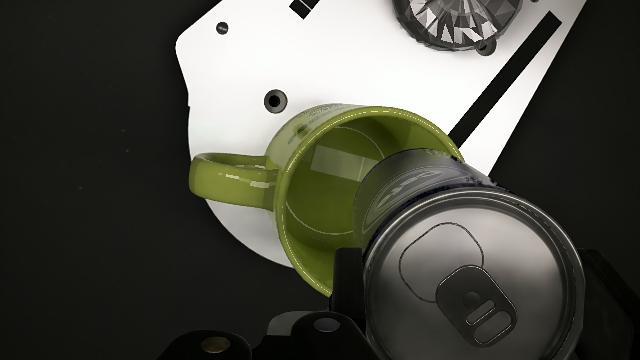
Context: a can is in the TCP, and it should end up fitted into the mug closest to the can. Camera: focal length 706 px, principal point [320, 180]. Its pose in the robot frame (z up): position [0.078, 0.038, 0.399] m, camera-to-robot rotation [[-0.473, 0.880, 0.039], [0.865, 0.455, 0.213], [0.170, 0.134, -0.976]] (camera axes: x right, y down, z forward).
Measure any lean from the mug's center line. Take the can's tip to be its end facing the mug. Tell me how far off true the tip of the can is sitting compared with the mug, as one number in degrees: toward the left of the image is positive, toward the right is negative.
-12°
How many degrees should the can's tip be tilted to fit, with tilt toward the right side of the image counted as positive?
-12°
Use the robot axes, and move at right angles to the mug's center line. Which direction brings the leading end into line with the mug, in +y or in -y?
-y
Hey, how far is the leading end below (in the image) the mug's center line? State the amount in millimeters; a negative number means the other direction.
-3.8
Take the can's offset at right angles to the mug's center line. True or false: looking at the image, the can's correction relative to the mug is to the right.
False
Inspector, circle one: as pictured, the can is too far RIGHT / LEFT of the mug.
Right
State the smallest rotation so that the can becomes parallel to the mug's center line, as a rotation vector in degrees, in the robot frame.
[-10, -5, 0]
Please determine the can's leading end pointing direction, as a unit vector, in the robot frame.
[-0.09, 0.18, -0.98]
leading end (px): [419, 214]
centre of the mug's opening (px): [378, 209]
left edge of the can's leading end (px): [352, 214]
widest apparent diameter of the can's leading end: 136 px
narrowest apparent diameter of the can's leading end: 132 px
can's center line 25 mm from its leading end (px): [427, 228]
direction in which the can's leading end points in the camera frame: [0.03, -0.13, 0.99]
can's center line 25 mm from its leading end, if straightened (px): [442, 228]
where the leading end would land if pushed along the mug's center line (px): [394, 199]
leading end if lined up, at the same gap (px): [401, 225]
